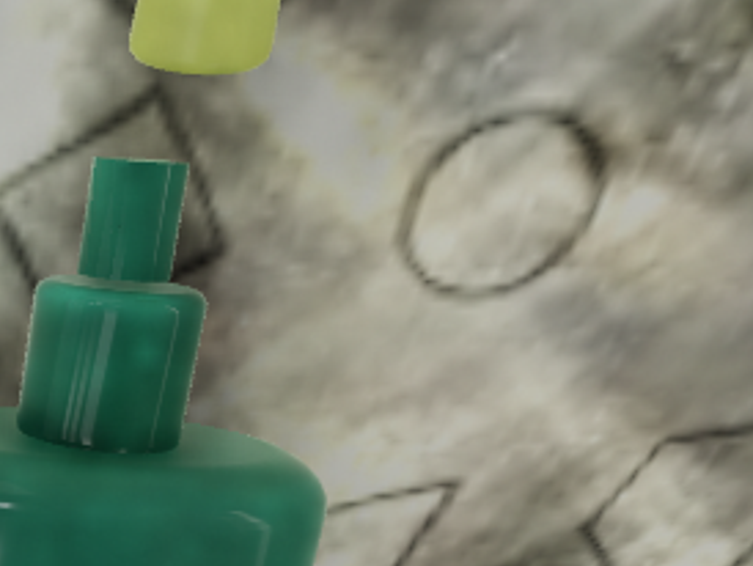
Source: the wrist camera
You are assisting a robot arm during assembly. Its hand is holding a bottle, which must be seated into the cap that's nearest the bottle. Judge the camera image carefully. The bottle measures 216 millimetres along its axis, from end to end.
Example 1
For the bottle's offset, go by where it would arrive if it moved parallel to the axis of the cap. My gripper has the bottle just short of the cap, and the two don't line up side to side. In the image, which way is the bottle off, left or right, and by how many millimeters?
Left, 3.2 mm
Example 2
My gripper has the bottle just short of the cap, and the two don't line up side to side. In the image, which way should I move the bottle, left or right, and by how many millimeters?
Right, 3.2 mm
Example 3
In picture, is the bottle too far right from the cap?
No
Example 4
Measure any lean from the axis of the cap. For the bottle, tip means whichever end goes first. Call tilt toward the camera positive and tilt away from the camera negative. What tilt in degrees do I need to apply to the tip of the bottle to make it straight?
+16°
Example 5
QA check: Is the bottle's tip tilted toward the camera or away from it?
The tip is tilted 16° away from the camera.
